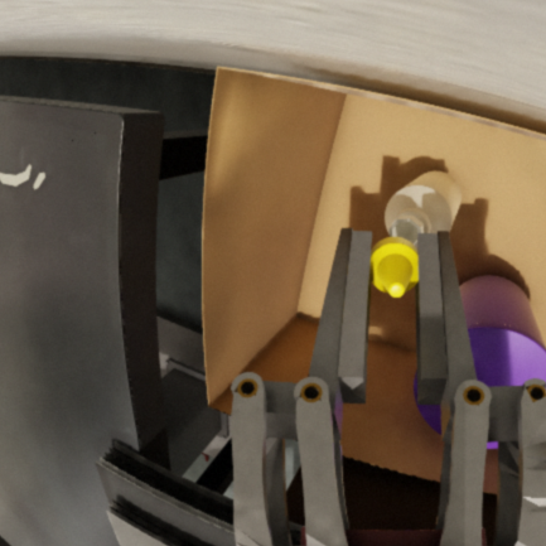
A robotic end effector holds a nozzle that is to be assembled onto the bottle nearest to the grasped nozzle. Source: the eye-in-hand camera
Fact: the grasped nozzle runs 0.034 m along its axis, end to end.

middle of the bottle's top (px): (405, 235)
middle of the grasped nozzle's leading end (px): (394, 260)
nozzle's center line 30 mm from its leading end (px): (396, 286)
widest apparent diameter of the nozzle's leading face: 51 px
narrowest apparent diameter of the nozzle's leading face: 48 px
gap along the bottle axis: 26.5 mm
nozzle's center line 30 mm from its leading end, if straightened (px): (375, 286)
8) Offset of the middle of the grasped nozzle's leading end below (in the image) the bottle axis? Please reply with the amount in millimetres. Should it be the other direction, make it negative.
4.1
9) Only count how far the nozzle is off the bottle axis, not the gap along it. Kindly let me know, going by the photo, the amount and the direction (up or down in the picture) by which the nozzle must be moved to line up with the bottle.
Up, 4.1 mm
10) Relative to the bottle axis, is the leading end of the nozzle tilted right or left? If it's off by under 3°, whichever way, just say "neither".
left
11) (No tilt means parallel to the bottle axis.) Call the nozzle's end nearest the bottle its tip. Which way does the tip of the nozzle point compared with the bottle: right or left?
Left
